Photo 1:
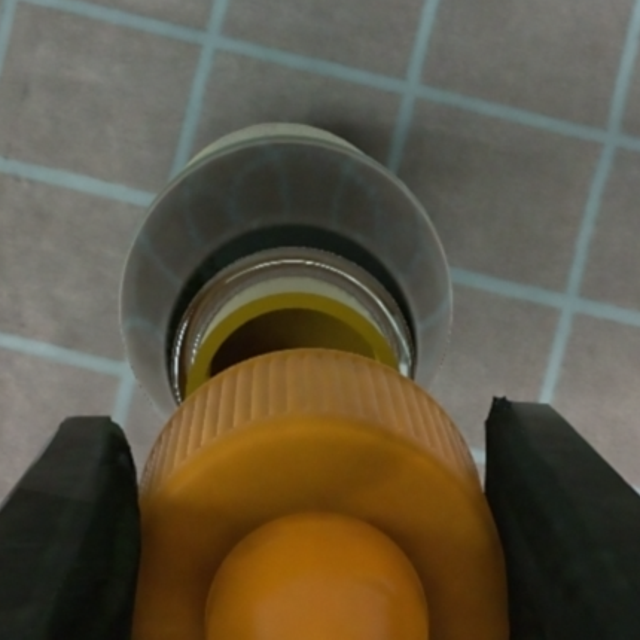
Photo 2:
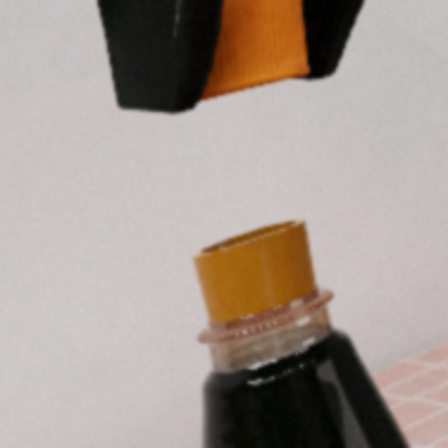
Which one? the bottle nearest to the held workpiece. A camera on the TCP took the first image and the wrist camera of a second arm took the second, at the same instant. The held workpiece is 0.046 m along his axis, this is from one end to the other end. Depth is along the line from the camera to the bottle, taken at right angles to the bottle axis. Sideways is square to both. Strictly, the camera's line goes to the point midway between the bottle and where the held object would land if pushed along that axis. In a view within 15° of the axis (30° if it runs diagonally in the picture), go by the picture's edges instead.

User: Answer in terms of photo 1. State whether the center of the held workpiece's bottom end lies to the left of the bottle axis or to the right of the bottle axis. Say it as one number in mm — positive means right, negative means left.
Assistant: 1
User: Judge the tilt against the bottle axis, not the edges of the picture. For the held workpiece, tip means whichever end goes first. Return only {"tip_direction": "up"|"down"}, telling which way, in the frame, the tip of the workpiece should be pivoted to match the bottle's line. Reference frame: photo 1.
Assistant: {"tip_direction": "down"}
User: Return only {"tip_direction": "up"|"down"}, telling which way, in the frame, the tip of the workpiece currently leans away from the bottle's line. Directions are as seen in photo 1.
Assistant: {"tip_direction": "up"}
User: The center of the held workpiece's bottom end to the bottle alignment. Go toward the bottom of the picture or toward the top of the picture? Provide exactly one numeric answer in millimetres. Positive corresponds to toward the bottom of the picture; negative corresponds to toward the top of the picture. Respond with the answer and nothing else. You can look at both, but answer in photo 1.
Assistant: -2
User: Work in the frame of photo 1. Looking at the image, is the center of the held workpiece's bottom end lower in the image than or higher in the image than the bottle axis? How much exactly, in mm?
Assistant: Lower, 2 mm
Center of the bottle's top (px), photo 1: (295, 402)
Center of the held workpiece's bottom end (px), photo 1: (309, 518)
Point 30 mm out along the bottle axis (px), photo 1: (302, 481)
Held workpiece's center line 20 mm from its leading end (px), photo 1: (319, 622)
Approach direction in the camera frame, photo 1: [-0.01, 0.01, 1.00]
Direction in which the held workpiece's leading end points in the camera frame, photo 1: [-0.01, -0.04, 1.00]
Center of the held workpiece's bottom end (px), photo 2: (234, 92)
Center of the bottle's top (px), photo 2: (247, 236)
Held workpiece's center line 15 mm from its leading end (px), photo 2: (228, 25)
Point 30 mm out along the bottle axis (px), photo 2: (225, 106)
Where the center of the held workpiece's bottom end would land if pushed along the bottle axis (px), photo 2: (257, 234)
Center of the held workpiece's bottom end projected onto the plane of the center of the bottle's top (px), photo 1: (300, 424)
